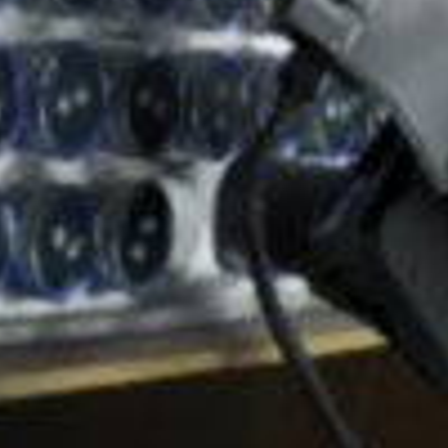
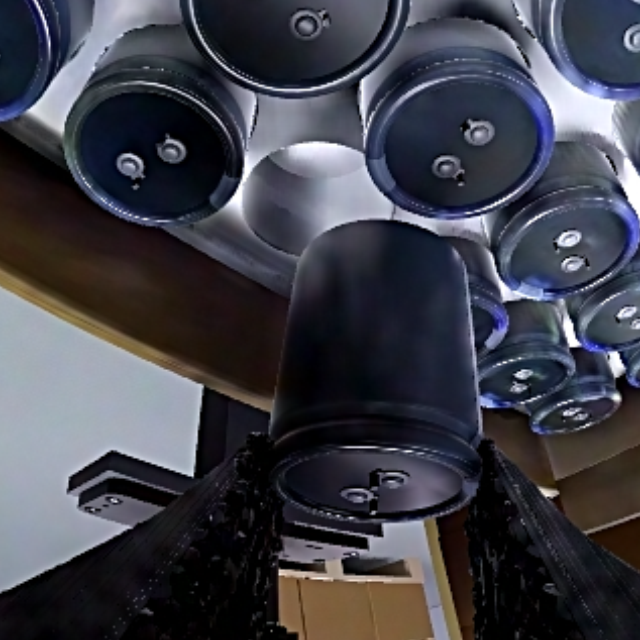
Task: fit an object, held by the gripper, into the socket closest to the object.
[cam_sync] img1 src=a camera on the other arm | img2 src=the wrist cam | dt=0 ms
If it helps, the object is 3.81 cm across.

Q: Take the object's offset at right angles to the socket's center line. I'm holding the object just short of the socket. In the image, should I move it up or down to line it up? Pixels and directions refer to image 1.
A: down
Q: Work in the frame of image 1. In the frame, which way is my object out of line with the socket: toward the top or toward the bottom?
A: top
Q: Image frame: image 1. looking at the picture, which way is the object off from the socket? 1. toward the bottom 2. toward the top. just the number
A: 2
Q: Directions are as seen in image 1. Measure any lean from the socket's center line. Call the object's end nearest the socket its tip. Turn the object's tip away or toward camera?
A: toward
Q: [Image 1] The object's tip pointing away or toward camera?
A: away
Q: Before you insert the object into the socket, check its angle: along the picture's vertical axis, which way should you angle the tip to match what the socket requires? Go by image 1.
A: Down
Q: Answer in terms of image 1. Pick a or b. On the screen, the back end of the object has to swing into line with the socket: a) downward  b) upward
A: b
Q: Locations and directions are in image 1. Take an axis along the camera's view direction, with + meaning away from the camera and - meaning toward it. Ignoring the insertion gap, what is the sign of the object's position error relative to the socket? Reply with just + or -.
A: +
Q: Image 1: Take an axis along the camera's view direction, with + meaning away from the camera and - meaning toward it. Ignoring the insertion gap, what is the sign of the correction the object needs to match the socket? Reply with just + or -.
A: -
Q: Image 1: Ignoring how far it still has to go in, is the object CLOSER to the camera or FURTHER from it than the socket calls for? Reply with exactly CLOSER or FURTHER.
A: FURTHER
